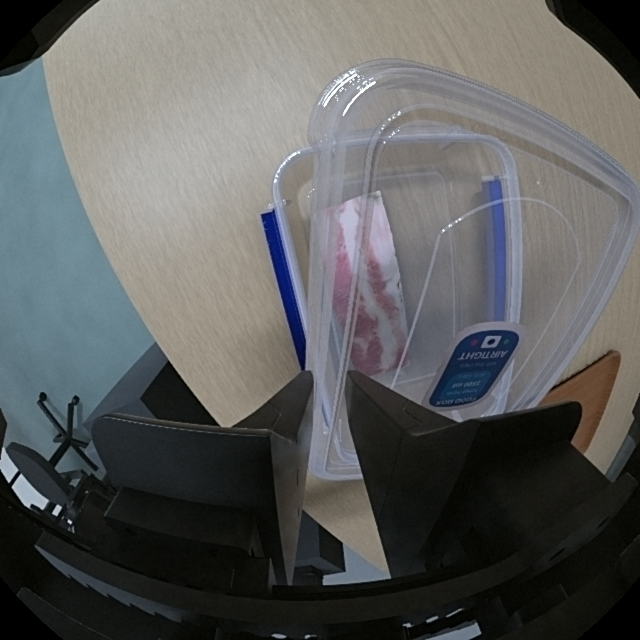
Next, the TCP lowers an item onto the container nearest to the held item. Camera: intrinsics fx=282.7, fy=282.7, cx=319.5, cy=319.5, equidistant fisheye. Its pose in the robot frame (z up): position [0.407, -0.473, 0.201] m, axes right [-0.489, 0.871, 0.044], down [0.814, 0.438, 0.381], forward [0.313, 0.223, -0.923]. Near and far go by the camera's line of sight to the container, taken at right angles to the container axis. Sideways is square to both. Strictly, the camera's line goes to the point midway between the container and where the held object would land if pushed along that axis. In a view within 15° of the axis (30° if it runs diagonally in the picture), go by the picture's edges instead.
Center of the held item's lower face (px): (459, 354)
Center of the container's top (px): (430, 329)
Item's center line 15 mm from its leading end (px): (472, 379)
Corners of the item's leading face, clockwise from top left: (311, 51), (630, 175), (481, 442), (300, 461)
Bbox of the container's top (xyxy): [264, 136, 512, 469]
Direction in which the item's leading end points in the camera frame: [-0.05, -0.62, 0.78]
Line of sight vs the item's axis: 54°
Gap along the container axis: 30.4 mm
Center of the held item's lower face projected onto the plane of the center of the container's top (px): (434, 327)
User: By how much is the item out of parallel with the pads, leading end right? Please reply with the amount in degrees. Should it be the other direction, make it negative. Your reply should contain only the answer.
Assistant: -1
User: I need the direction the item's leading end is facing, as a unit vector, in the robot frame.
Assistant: [-0.23, -0.14, -0.96]
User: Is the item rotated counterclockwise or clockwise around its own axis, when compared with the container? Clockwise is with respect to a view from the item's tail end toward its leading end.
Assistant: Clockwise
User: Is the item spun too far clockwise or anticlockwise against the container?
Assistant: clockwise
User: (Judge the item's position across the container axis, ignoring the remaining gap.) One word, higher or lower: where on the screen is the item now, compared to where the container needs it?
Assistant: higher
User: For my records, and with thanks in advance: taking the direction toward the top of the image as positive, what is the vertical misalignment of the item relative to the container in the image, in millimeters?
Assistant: +2.4 mm
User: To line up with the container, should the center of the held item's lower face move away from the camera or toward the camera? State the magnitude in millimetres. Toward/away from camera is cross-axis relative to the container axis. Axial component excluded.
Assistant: Toward, 1.4 mm
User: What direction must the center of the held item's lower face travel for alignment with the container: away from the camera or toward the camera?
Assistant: Toward
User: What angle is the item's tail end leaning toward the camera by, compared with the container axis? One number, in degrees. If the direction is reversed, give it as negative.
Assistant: -11
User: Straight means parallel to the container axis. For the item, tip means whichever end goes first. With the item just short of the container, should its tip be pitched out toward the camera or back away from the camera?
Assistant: Back away from the camera
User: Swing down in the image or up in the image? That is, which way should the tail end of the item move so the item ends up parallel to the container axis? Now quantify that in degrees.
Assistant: Up, 11°
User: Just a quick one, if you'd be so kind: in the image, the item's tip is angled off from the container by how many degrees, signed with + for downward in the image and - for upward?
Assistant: -11°
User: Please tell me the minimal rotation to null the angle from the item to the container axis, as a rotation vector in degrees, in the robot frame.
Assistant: [8, -14, 0]
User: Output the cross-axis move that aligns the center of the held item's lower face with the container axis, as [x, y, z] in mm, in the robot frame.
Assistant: [2.0, -1.9, 0.0]
